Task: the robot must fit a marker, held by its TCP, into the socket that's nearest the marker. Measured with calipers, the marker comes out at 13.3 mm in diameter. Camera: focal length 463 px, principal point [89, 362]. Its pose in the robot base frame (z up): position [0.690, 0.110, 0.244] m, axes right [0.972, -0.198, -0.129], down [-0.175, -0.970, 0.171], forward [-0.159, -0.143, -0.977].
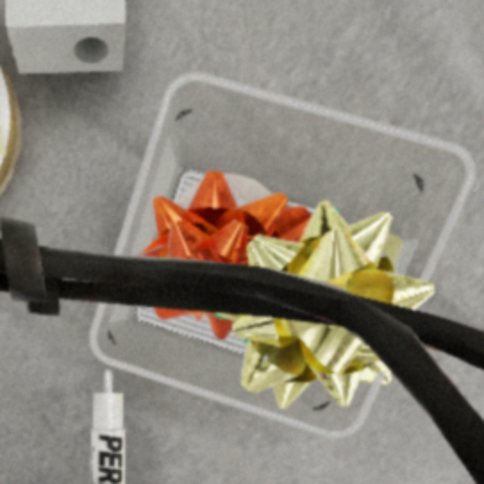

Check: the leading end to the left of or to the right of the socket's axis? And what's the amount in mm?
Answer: 6 mm right

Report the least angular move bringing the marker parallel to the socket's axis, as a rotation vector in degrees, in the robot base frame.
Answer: [0, 0, 1]

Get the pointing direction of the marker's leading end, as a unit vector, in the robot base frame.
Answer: [0.17, 0.95, -0.25]

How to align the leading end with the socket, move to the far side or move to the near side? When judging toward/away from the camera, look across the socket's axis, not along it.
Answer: far side

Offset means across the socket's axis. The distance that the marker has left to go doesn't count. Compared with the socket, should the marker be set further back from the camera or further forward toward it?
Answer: Further back

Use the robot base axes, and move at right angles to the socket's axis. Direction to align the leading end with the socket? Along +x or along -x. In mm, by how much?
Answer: 6 mm -x

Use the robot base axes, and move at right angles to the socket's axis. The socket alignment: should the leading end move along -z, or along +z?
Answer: -z

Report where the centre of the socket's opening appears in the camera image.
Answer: [91, 50]

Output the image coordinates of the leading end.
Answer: [108, 369]

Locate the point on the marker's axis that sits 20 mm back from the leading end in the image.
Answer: [108, 423]

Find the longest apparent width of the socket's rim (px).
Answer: 35

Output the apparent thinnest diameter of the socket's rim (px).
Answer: 26

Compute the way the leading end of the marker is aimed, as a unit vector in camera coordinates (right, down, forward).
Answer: [0.01, -1.00, 0.08]

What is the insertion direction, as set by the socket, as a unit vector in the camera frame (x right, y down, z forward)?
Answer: [-0.01, -1.00, 0.08]

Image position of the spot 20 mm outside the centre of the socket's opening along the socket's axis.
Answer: [91, 98]

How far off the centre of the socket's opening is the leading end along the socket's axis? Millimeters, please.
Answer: 129 mm

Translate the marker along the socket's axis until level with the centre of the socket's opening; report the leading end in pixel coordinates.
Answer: [104, 45]
